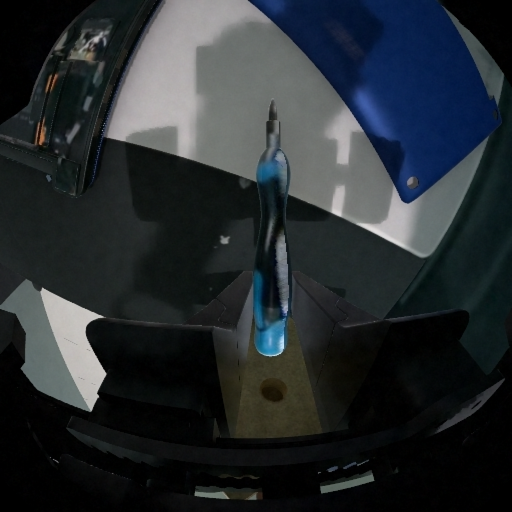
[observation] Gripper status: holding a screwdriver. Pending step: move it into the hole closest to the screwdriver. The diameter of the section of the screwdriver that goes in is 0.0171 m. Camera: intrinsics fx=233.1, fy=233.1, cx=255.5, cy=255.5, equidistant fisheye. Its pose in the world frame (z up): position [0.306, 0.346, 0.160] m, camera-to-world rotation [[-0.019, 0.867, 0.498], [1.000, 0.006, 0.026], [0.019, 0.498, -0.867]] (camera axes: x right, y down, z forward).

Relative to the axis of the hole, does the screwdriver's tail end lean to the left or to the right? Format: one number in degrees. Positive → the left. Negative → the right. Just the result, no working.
10
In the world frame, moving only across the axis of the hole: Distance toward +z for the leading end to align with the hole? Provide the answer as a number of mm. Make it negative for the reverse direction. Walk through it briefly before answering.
Move to the right ≈ 8.7 mm, along [0.09, 0.95, 0.31]
Move further from the camera ≈ -4.0 mm, along [0.03, 0.31, -0.95]
z: 8.7 × 0.31 + -4.0 × -0.95 = 6.5 mm
Final answer: 6.5
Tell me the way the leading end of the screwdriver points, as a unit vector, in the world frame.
[0.97, 0.01, 0.23]
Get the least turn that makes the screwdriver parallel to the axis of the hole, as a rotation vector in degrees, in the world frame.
[1, 13, -6]
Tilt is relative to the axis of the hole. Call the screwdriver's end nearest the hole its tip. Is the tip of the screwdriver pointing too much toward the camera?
Yes
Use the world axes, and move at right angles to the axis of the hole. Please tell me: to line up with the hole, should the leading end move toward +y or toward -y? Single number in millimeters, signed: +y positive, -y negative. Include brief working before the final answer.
Move to the right ≈ 8.7 mm, along [0.09, 0.95, 0.31]
Move further from the camera ≈ -4.0 mm, along [0.03, 0.31, -0.95]
y: 8.7 × 0.95 + -4.0 × 0.31 = 7.0 mm
Final answer: 7.0
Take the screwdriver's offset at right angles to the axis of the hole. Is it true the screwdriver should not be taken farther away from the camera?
Yes
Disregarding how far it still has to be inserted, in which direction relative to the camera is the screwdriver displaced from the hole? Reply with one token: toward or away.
away
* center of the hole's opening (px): [273, 389]
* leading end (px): [270, 349]
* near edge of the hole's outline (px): [269, 401]
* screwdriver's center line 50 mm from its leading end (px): [273, 259]
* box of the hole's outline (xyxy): [259, 377, 287, 401]
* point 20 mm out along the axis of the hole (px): [279, 373]
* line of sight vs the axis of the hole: 29°
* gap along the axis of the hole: 34.3 mm
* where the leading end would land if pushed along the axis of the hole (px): [262, 380]
